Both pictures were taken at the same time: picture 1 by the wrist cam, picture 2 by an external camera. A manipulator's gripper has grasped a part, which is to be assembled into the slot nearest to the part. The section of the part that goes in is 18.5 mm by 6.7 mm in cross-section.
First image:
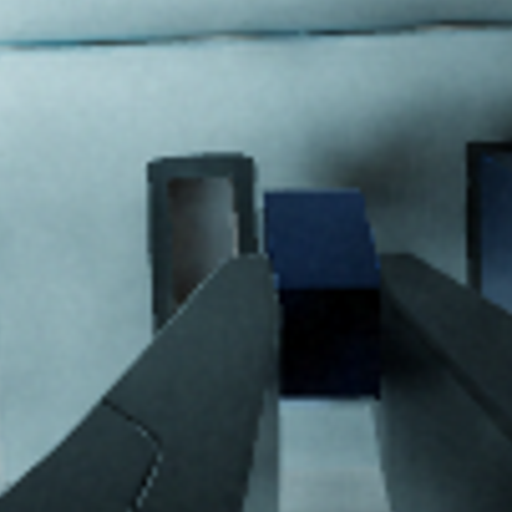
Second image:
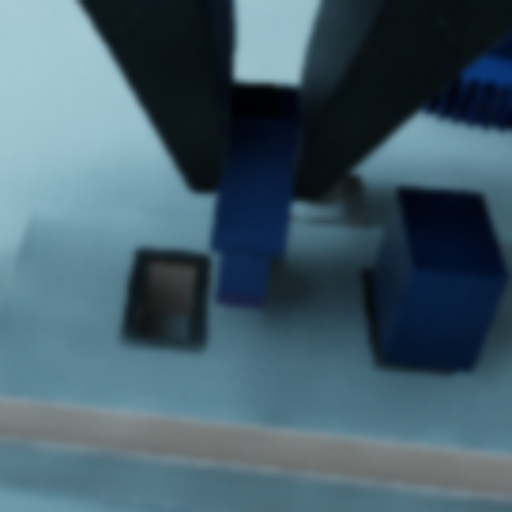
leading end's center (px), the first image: (302, 273)
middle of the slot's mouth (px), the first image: (204, 262)
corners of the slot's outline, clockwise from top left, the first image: (167, 178), (234, 175), (241, 345), (176, 348)
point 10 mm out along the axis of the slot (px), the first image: (207, 284)
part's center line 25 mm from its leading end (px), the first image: (329, 340)
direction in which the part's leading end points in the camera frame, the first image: [0.01, -0.10, 1.00]
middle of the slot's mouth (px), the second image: (168, 296)
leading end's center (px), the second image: (241, 268)
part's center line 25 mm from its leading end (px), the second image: (264, 107)
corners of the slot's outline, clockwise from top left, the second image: (149, 256), (196, 261), (189, 340), (137, 335)
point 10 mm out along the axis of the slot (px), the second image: (173, 241)
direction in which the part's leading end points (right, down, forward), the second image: [0.00, 0.74, 0.67]
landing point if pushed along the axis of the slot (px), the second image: (236, 304)
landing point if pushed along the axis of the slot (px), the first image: (295, 259)
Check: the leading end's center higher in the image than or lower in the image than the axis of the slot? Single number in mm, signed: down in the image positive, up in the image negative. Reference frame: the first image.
-0.3
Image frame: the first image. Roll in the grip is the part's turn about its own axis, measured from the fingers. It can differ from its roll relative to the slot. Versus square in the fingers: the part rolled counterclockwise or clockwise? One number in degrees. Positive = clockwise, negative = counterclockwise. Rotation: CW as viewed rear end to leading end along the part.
1
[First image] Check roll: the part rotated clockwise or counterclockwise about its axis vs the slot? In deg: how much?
clockwise, 2°
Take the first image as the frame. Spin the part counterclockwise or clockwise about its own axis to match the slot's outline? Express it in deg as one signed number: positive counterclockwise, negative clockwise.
2
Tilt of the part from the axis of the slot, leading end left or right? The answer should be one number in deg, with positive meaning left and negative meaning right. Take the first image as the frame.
-1
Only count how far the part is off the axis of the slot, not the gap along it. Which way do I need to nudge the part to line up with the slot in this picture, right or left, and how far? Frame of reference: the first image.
Left, 10.2 mm
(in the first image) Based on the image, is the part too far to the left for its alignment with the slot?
No
